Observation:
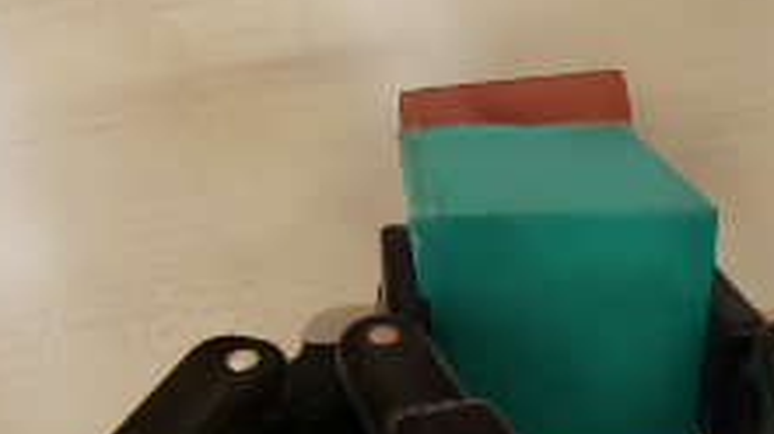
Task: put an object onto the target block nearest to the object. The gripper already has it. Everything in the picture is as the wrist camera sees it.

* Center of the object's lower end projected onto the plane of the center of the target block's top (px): x=506, y=221
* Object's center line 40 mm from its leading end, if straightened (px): x=526, y=260
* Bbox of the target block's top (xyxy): [395, 66, 650, 314]
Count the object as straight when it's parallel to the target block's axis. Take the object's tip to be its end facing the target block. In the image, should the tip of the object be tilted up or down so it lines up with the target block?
down
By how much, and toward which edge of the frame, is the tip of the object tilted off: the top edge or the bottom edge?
16° toward the top edge
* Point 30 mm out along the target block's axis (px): x=533, y=204
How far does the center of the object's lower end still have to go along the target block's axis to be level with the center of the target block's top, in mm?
Unclear from nearly end-on: roughly 0 to 18 mm. A look from the side would settle it.
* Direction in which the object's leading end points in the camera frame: [0.01, -0.26, 0.96]
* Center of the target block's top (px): x=520, y=192
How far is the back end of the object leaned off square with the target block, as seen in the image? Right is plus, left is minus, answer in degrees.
6°
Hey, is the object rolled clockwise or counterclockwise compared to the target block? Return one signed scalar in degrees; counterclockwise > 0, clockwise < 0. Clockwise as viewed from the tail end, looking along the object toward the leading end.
-5
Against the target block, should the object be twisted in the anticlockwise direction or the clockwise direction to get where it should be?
anticlockwise
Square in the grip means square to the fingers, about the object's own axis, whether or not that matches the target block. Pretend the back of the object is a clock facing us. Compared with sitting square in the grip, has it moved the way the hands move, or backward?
It has moved backward, 2°.
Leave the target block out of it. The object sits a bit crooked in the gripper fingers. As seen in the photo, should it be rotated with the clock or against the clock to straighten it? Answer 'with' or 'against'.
with
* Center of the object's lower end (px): x=510, y=229
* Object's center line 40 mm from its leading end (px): x=554, y=328
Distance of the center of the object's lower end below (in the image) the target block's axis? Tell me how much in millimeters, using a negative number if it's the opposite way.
+6.5
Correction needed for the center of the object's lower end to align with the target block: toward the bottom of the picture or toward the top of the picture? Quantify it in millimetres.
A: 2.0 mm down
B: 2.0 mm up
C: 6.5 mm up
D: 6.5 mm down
C
